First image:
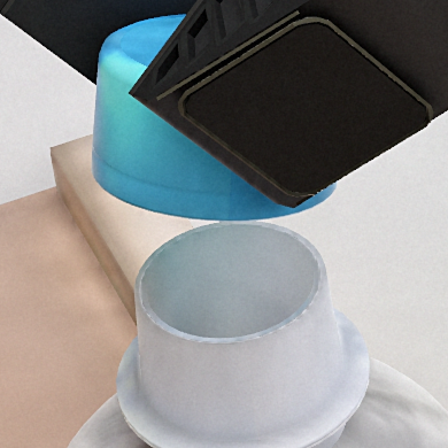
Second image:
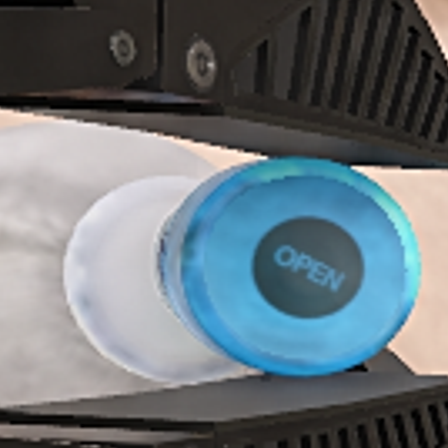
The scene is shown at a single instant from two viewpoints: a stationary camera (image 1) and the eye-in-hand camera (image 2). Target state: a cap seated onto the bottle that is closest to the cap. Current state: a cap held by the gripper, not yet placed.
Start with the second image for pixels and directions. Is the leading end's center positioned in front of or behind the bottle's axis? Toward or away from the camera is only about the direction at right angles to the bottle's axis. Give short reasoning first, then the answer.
The second image: leading end at (283, 264), bottle at (233, 267)
The first image: leading end at (214, 176), bottle at (230, 281)
Let g be the gap along the axis, d the offset away from the second image's camera, and s the offset downward in the second image
s ≈ 1.4 mm
In the second image it looks 6.3 mm out along the axis: 0.47 g + 0.88 d - 0.01 s = 6.3
In the first image it looks 13.3 mm out along the axis: 0.76 g - 0.46 d + 0.45 s = 13.3
Solving: g = 15.9 mm, d = -1.3 mm
Final answer: in front
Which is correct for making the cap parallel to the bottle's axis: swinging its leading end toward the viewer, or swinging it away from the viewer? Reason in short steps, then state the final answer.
Leading end at (283, 264)
10 mm back along its center line: (298, 266)
If it were straight, that would be at (320, 255)
The difference has a component of 22.6 px toward the viewer
At about 6.74 px/mm, that's 22.6 / 6.74 = 3.4 mm
Its tail end leans asin(3.4 / 10) = 20° that way, so its leading end points away from the viewer
Final answer: toward
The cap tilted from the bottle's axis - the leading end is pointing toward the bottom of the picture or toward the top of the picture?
up
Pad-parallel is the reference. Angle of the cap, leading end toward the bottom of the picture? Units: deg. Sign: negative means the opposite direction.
-1
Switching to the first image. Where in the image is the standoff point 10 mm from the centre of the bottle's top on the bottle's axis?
(221, 221)
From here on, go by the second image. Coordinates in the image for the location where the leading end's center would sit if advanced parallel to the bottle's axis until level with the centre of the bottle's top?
(228, 278)
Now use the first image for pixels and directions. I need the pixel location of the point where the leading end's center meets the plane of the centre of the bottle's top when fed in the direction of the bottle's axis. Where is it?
(227, 272)
